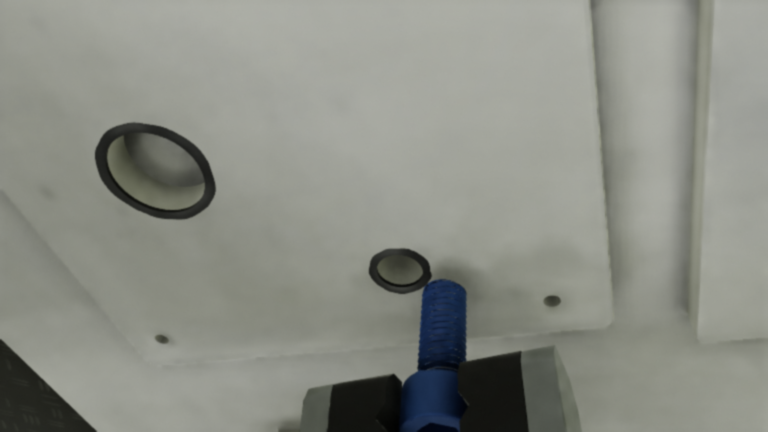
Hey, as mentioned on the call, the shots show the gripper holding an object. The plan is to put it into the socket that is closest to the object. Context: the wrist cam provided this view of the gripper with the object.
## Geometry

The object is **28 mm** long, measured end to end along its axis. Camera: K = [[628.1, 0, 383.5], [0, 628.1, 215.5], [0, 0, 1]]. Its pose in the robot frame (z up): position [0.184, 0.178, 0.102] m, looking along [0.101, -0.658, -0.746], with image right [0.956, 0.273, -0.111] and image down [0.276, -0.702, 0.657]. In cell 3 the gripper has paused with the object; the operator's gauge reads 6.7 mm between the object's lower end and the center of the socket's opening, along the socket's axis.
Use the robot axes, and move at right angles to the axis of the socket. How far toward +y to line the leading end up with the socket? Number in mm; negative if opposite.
-5.0
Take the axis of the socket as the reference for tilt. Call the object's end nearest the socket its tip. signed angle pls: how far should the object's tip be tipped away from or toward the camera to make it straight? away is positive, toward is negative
+4°
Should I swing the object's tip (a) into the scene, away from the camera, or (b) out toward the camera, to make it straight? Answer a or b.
a
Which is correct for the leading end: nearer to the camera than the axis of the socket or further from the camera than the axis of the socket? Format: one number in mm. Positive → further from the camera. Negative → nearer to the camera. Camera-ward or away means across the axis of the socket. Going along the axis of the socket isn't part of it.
-2.8
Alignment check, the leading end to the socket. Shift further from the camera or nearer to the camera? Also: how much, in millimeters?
Further, 2.8 mm
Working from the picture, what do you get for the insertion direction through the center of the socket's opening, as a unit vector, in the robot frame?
[0.00, 0.00, -1.00]
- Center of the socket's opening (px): (399, 271)
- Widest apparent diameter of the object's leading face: 44 px
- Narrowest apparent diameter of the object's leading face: 27 px
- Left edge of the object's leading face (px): (422, 289)
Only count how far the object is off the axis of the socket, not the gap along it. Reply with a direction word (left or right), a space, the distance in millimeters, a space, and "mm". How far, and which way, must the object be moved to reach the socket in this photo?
left 8.8 mm
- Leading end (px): (444, 291)
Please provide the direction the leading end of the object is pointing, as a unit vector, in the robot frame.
[-0.03, 0.06, -1.00]
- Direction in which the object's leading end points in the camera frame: [0.10, -0.70, 0.70]
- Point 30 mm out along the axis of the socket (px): (382, 405)
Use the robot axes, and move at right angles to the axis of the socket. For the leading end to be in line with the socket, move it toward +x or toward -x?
-x
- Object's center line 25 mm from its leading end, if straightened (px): (438, 411)
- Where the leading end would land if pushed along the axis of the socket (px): (445, 265)
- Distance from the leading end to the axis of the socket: 9.3 mm
